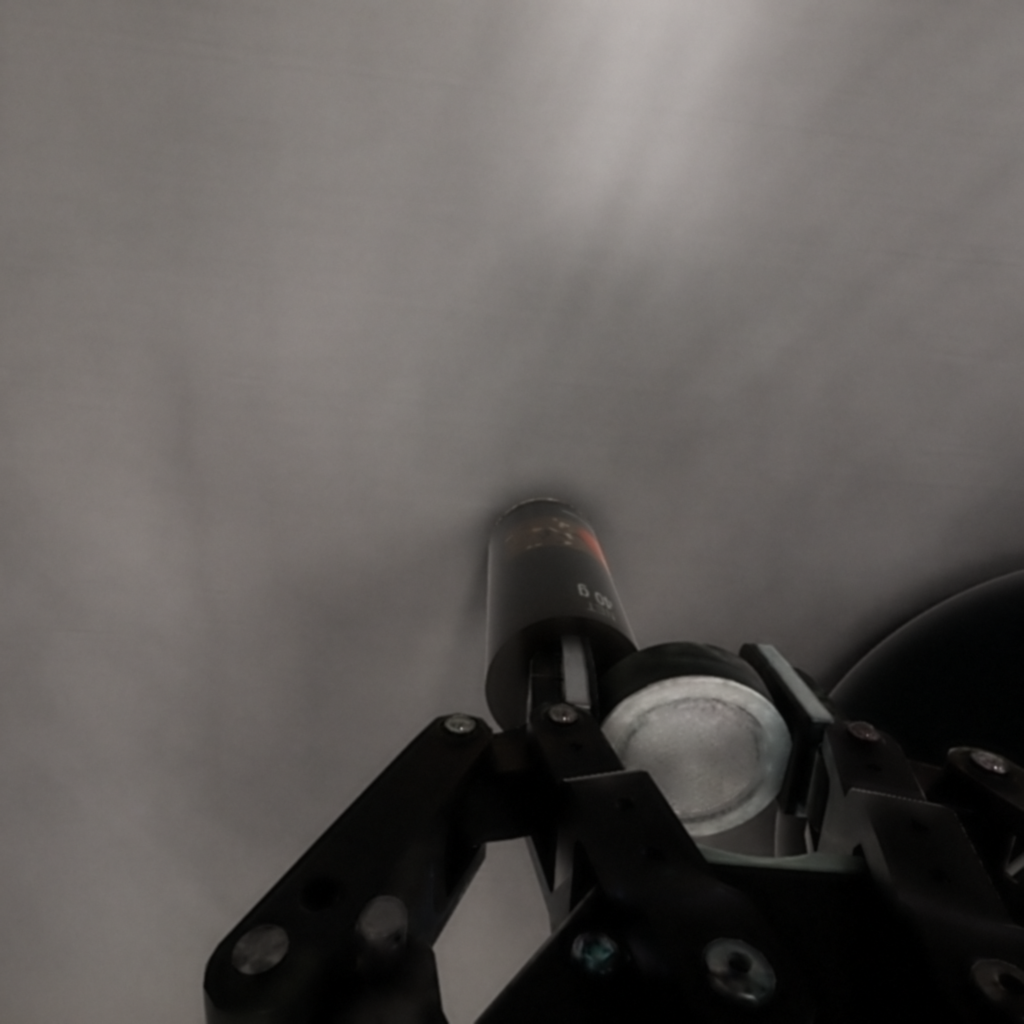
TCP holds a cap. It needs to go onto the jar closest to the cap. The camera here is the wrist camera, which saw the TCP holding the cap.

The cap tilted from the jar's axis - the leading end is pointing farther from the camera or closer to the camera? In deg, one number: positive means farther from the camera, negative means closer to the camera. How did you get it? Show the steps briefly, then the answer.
If it were straight, the cap would be seen about 40° from end-on
It's seen about 41° from end-on
Its tail end leans 41 - 40 = 1° farther from the camera, so its leading end points closer to the camera
=> -1
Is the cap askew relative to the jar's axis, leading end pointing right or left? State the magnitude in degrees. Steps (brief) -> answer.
Leading end at (676, 720)
10 mm back along its center line: (686, 753)
If it were straight, that would be at (689, 751)
The difference has a component of 2.4 px left
At about 4.93 px/mm, that's 2.4 / 4.93 = 0.5 mm
Its tail end leans asin(0.5 / 10) = 3° that way, so its leading end points right
=> 3° right
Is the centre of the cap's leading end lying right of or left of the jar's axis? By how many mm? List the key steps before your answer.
Leading end at (676, 720), jar at (566, 688)
Gap along the axis ≈ 18.5 mm
Pushed straight on, it lands at (656, 672)
Its miss has a component of 91.3 px right
Scale that way ≈ 4.07 px/mm
Offset = 91.3 / 4.07 = 22.4 mm
=> 22.4 mm right
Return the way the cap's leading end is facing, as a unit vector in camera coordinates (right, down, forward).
[0.02, -0.37, 0.93]
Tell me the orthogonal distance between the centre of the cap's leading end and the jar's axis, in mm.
22.5
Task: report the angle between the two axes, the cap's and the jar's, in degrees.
3
